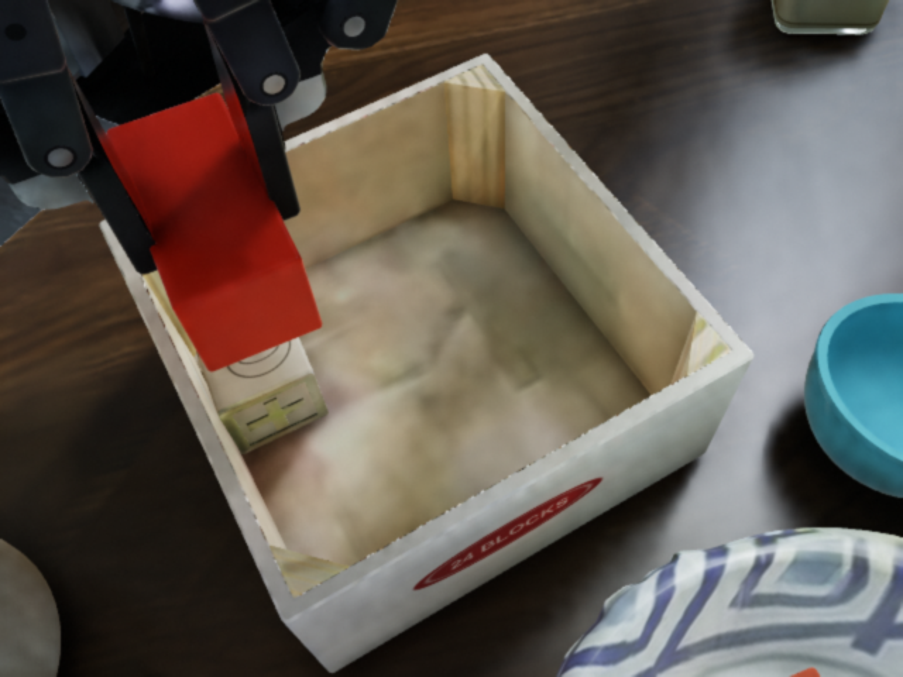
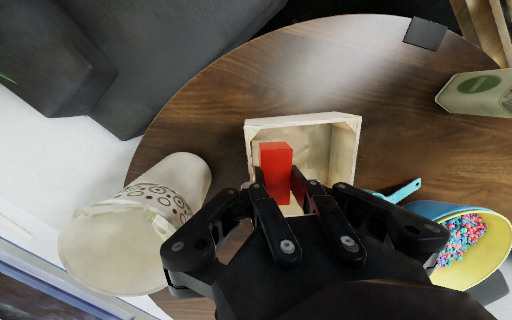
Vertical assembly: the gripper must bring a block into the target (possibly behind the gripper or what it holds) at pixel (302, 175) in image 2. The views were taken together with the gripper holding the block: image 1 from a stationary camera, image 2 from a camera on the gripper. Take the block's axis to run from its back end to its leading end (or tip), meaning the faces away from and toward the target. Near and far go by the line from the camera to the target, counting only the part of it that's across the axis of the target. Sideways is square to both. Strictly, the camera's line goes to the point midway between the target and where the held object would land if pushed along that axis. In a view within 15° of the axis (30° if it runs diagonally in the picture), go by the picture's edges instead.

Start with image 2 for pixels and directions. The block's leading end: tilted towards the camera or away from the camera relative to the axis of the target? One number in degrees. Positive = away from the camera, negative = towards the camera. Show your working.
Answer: If it were straight, the block would be seen about 25° from end-on
It's seen about 24° from end-on
Its back end leans 25 - 24 = 1° towards the camera, so its leading end points away from the camera
Answer: +1

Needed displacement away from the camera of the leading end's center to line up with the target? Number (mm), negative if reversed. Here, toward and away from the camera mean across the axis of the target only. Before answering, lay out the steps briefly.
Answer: Image 2: leading end at (271, 168), target at (302, 175)
Image 1: leading end at (229, 263), target at (404, 284)
Let g be the gap along the axis, d the offset away from image 2's camera, and s the offset to the right in image 2
s ≈ -26.8 mm
In image 2 it looks -24.6 mm out along the axis: 0.52 g + 0.85 d + 0.1 s = -24.6
In image 1 it looks 12.4 mm out along the axis: 0.57 g - 0.58 d + 0.58 s = 12.4
Solving: g = 14.0 mm, d = -34.4 mm
Answer: +34.4
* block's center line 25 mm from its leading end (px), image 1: (202, 199)
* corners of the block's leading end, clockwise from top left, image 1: (143, 204), (246, 167), (324, 328), (210, 376)
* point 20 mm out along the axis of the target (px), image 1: (396, 239)
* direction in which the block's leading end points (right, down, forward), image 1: [0.04, 0.53, 0.85]
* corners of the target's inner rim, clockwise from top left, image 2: (247, 130), (358, 119), (346, 211), (257, 220)
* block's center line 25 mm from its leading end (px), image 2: (275, 177)
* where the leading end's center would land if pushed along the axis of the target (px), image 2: (270, 163)
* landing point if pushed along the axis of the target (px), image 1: (243, 294)
